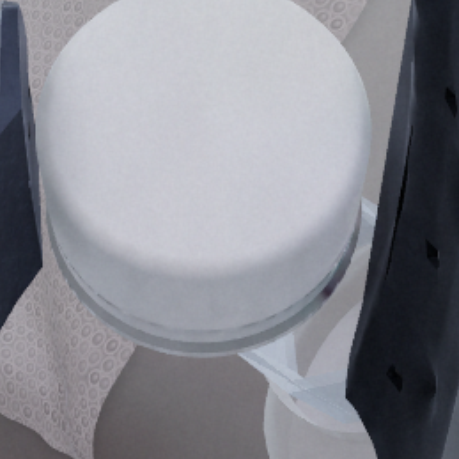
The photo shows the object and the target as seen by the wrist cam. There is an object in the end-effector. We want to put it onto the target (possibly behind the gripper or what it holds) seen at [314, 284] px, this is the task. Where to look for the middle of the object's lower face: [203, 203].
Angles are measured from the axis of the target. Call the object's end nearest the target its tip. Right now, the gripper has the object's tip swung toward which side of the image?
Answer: Left
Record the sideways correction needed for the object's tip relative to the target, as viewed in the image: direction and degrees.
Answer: Right, 26.1°
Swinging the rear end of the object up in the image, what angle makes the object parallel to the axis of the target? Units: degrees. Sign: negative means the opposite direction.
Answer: -1.7
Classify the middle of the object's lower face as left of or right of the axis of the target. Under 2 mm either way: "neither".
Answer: neither
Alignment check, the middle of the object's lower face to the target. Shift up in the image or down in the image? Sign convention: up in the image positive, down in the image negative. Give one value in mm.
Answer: 0
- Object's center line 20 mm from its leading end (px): [201, 116]
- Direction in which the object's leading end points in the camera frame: [0.00, 0.51, 0.86]
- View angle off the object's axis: 22.9 deg
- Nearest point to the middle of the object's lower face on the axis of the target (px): [201, 202]
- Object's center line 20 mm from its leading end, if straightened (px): [105, 131]
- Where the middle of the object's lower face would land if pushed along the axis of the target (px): [316, 284]
